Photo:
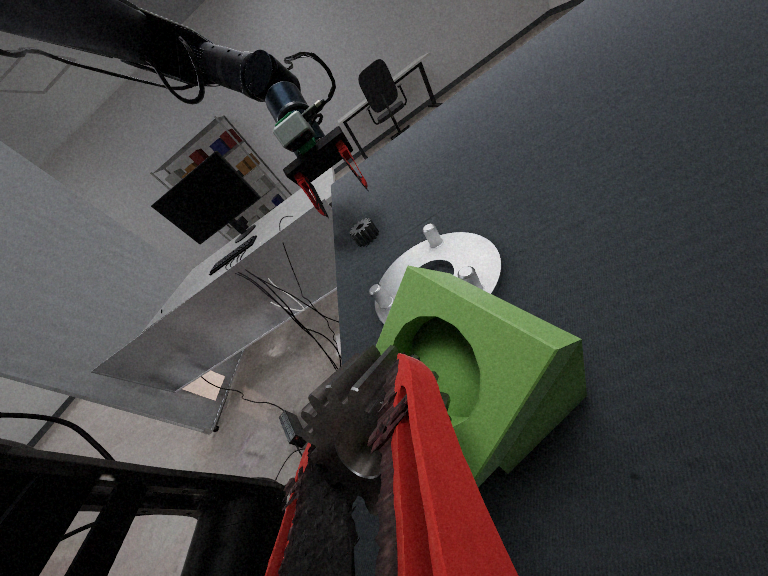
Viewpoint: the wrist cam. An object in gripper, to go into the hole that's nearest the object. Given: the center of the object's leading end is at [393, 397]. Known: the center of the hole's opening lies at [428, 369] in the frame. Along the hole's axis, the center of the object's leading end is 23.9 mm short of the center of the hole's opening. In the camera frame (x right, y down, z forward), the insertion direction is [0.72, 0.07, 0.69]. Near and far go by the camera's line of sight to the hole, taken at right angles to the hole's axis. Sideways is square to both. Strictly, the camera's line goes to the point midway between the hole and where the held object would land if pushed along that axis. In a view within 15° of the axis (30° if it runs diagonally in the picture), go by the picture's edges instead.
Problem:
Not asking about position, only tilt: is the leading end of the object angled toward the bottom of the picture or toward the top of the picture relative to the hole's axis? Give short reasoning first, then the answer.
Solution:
Leading end at [393, 397]
20 mm back along its center line: [367, 438]
If it were straight, that would be at [349, 412]
The difference has a component of 30.7 px toward the bottom of the picture
At about 3.65 px/mm, that's 30.7 / 3.65 = 8.4 mm
Its back end leans asin(8.4 / 20) = 25° that way, so its leading end points toward the top of the picture
So: up
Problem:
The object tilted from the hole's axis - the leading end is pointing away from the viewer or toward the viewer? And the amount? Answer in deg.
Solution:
11° away
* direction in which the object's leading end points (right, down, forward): [0.43, -0.24, 0.87]
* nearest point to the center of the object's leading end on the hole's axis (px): [390, 379]
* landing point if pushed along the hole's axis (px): [431, 384]
